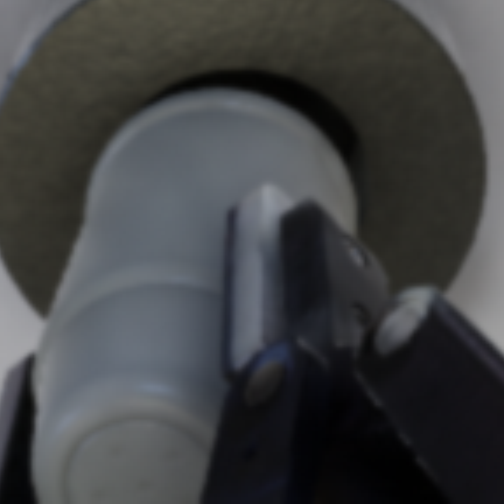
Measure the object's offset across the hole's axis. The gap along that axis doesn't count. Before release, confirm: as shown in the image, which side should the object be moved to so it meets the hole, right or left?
Right
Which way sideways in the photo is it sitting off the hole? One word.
left
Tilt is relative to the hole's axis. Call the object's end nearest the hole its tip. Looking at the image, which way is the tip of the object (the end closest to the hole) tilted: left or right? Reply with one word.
right
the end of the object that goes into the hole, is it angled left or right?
right
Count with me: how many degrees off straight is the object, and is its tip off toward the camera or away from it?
3 degrees, away from the camera.
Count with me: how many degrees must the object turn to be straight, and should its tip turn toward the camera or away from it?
3 degrees, toward the camera.
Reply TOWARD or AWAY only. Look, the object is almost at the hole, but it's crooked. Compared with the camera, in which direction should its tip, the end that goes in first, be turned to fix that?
TOWARD
